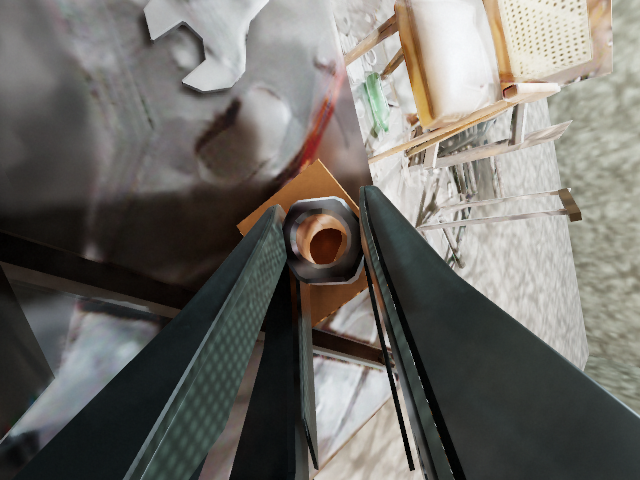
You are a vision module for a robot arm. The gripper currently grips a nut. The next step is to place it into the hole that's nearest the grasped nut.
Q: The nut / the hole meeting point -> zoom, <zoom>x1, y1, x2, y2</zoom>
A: <zoom>190, 100, 440, 350</zoom>
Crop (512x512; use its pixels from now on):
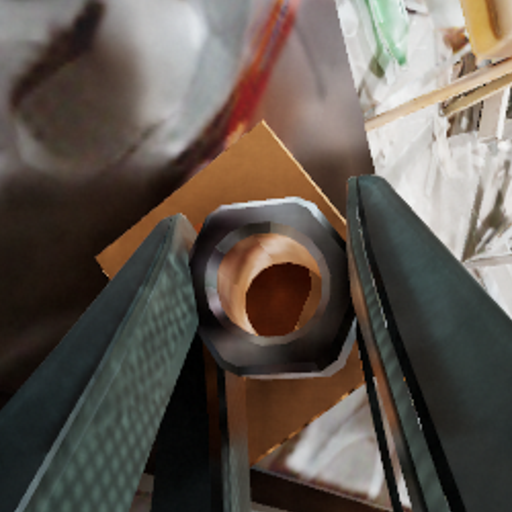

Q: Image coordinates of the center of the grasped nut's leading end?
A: (288, 305)

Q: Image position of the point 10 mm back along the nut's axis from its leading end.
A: (275, 291)

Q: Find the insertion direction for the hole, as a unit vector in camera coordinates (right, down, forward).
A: [0.20, 0.09, 0.98]

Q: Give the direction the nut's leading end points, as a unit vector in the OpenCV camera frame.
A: [0.21, 0.22, 0.95]

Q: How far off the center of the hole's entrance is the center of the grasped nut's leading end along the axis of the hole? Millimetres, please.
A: 7.3 mm

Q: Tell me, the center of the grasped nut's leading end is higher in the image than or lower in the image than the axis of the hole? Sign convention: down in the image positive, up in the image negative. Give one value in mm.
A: 3.7

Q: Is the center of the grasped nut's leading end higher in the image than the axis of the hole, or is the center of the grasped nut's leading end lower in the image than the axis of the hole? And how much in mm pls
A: 3.7 mm lower

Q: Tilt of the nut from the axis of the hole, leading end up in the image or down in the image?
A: down

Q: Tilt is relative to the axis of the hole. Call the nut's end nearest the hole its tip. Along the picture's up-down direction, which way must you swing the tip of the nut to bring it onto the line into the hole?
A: Upward
